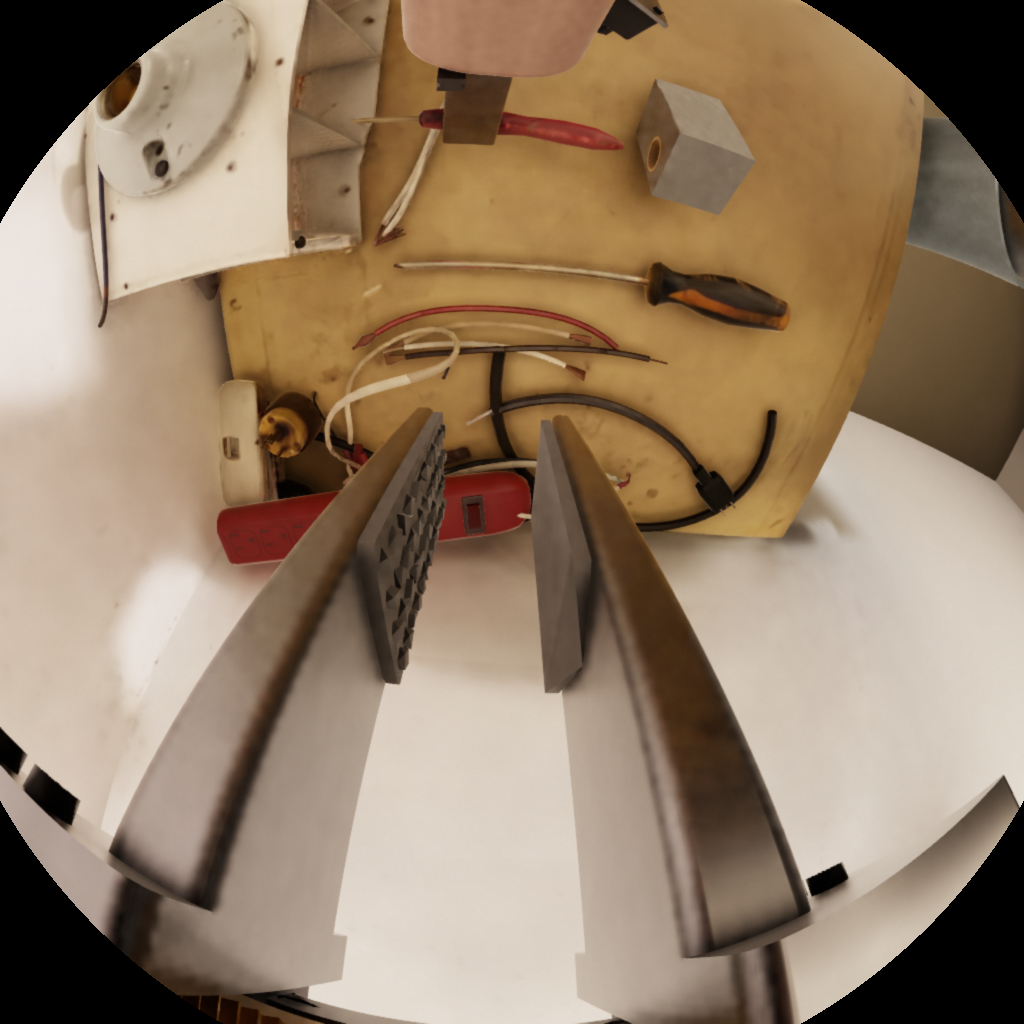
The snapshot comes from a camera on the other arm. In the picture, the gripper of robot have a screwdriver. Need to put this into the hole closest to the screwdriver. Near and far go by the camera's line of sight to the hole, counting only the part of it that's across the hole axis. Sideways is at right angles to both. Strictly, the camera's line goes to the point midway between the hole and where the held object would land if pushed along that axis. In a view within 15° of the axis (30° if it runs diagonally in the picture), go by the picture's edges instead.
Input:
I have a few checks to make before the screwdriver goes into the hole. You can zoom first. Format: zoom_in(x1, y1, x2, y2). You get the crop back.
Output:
zoom_in(510, 40, 700, 230)
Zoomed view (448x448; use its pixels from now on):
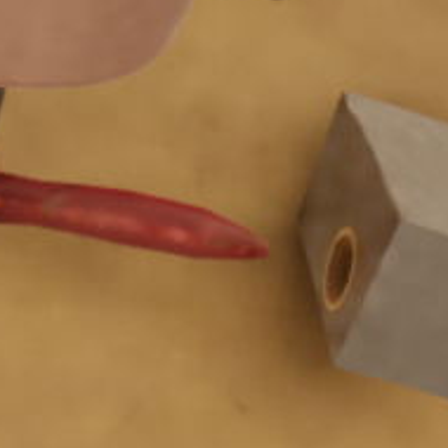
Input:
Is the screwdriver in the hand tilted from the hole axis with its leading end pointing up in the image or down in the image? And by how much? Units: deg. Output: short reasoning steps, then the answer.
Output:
Leading end at (265, 250)
50 mm back along its center line: (56, 206)
If it were straight, that would be at (51, 217)
The difference has a component of 11.1 px up in the image
At about 3.86 px/mm, that's 11.1 / 3.86 = 2.9 mm
Its rear end leans asin(2.9 / 50) = 3° that way, so its leading end points down in the image
Final answer: Down, 3 degrees
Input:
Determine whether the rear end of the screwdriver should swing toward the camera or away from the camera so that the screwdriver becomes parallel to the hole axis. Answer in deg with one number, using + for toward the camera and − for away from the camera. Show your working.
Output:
If it were straight, the screwdriver would be seen about 78° from end-on
It's seen about 68° from end-on
Its rear end leans 78 - 68 = 10° toward the camera, so its leading end points away from the camera
Final answer: -10
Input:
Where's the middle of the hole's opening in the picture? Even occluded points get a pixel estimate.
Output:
(338, 269)
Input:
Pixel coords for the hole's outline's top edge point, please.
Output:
(346, 233)
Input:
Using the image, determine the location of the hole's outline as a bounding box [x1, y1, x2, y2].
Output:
[325, 234, 352, 304]
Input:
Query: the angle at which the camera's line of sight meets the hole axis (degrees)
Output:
74 degrees
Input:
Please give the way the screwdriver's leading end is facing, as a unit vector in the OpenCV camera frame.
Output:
[0.98, -0.04, 0.20]
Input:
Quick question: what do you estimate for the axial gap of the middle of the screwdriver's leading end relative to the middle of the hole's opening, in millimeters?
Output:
18.3 mm
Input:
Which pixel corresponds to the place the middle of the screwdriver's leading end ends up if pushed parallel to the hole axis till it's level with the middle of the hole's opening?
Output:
(338, 268)
